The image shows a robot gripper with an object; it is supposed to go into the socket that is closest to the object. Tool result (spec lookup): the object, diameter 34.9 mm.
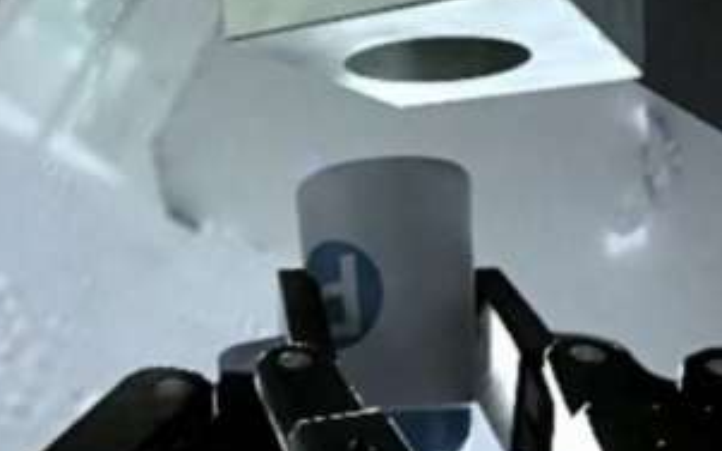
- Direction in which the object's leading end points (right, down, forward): [-0.04, -0.99, 0.16]
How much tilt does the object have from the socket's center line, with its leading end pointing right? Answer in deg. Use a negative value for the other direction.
-4
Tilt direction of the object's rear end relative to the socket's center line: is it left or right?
Right
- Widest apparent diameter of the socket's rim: 188 px
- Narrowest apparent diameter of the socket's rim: 45 px
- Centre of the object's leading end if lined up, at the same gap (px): (436, 174)
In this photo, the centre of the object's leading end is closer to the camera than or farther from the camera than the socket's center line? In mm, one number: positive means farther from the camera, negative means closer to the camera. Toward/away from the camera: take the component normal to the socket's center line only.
2.8
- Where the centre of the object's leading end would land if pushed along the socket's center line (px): (380, 67)
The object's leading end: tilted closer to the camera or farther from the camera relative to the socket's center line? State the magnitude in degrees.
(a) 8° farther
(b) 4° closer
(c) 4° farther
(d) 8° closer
a
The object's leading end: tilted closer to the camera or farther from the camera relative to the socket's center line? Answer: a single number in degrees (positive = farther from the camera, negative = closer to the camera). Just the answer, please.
8
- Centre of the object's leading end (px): (381, 177)
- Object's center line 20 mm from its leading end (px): (388, 276)
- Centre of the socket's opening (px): (435, 61)
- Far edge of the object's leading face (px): (384, 197)
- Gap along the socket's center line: 21.9 mm
